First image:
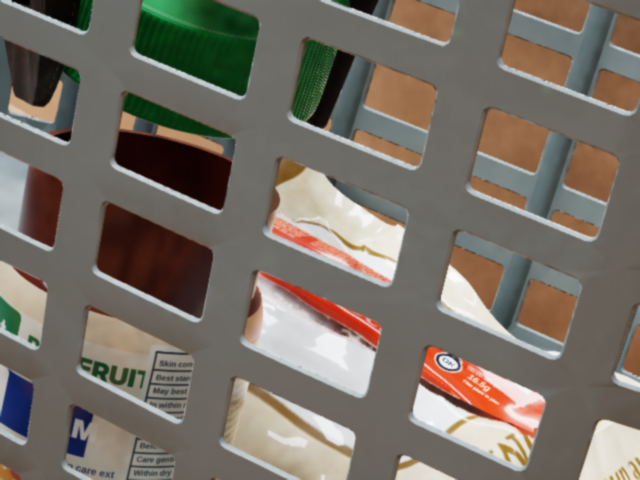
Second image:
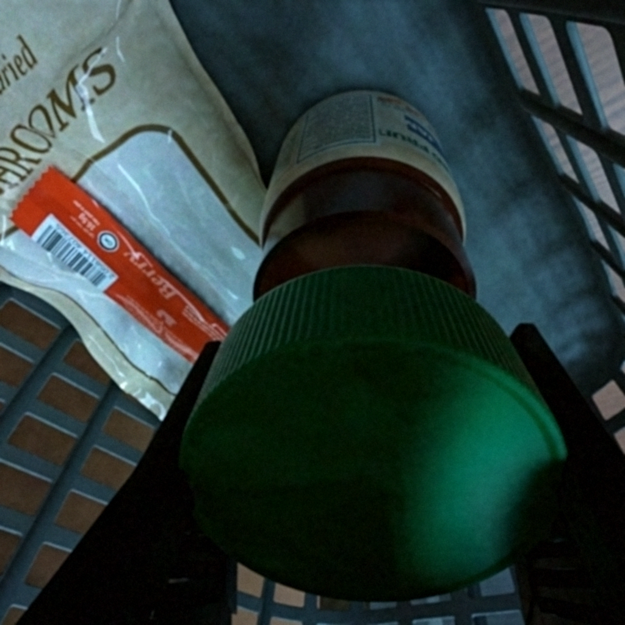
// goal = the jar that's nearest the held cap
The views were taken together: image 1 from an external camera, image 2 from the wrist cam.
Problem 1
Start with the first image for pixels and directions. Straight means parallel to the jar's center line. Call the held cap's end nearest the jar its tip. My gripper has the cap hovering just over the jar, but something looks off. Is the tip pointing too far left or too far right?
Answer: Too far left.
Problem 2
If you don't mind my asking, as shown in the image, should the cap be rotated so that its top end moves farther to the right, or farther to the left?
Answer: Its top end should move 4.9° farther to the left.
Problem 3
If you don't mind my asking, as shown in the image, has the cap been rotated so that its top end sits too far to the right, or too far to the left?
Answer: Its top end sits 4.9° too far to the right.
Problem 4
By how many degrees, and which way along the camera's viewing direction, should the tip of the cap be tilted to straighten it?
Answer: 13.5° toward the camera
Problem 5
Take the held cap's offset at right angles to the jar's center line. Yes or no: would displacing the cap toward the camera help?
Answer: Yes
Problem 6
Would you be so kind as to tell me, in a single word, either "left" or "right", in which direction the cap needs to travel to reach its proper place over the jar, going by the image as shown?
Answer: right
